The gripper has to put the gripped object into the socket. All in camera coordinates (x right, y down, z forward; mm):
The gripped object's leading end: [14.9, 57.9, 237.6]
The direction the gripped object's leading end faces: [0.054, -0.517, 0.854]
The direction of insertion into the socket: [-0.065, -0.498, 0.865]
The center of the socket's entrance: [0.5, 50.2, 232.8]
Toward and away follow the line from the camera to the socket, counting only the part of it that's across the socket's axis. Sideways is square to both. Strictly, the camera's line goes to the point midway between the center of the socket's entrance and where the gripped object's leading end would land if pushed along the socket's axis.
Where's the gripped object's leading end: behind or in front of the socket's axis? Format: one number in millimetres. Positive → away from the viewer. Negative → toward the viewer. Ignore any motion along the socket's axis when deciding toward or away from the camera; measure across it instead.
10.7
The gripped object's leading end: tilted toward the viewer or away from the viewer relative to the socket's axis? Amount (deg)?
Toward, 1 deg
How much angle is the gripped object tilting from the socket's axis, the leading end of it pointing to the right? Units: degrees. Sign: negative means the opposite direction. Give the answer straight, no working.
7
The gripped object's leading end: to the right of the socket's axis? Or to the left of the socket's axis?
Right
